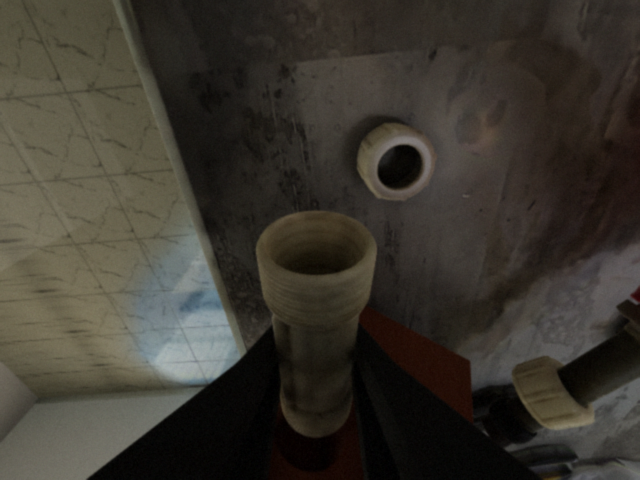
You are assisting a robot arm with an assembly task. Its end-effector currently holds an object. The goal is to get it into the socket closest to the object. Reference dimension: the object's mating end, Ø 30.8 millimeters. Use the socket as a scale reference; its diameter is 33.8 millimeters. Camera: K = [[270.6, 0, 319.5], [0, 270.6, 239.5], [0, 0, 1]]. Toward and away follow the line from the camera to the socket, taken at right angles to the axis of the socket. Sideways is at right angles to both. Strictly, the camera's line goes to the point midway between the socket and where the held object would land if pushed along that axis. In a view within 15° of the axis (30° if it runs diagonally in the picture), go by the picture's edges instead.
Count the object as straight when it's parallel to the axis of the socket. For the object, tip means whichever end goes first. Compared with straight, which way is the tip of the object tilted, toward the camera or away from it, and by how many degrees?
Away from the camera, 12°

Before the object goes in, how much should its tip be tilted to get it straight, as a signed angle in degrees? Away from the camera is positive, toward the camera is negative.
-12°

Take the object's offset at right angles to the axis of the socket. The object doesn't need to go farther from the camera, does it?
No, it doesn't.

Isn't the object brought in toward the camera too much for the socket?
No

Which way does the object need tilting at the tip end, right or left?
Left

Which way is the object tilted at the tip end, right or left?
Right

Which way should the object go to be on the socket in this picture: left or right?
right

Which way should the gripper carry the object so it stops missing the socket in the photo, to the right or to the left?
It should carry it to the right.

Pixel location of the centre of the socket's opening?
(310, 425)

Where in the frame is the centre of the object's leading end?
(316, 398)

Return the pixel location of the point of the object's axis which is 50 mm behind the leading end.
(316, 328)

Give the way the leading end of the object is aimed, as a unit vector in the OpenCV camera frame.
[-0.01, 0.81, 0.59]

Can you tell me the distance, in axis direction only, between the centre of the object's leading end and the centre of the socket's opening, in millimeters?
12.6 mm

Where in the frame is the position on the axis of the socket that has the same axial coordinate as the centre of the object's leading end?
(317, 409)

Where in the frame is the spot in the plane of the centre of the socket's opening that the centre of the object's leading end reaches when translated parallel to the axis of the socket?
(309, 413)
